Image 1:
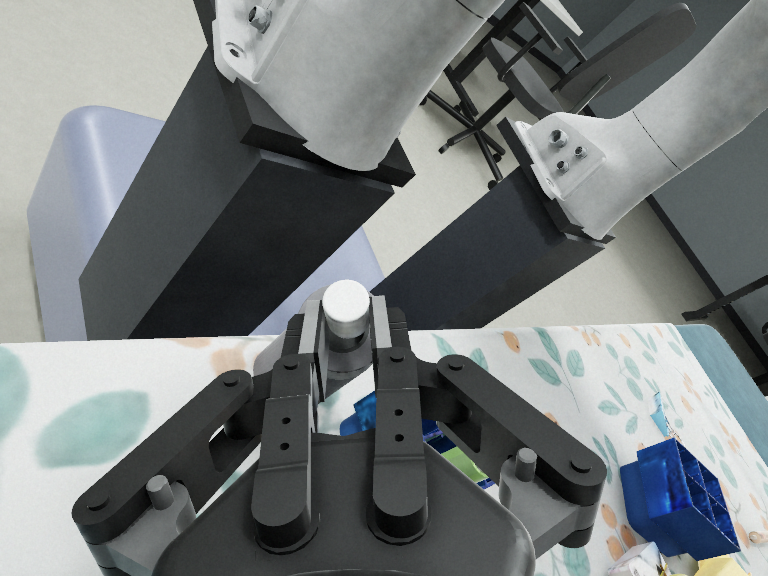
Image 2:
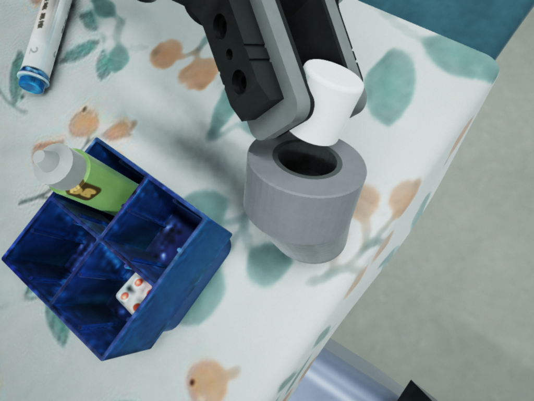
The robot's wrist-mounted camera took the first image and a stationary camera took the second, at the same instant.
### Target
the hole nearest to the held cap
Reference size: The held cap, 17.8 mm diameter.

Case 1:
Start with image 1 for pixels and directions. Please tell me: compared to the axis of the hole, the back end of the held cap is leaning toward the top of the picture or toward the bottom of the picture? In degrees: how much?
7° up
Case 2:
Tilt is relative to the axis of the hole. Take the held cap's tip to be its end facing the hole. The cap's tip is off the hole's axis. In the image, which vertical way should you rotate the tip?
Up
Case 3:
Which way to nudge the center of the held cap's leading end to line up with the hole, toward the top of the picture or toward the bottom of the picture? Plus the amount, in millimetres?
0.6 mm down
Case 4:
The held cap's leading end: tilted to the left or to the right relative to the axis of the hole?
Right
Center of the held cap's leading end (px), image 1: (348, 318)
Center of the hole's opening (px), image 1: (342, 326)
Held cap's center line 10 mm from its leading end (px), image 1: (347, 308)
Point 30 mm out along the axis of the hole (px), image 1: (348, 306)
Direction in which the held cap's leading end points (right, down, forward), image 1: [0.00, 0.44, 0.90]
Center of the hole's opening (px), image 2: (307, 157)
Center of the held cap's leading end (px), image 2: (310, 129)
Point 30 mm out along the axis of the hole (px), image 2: (326, 67)
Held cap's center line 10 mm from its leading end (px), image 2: (323, 100)
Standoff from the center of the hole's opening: 11.4 mm
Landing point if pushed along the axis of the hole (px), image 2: (304, 160)
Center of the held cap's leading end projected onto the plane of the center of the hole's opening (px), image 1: (346, 325)
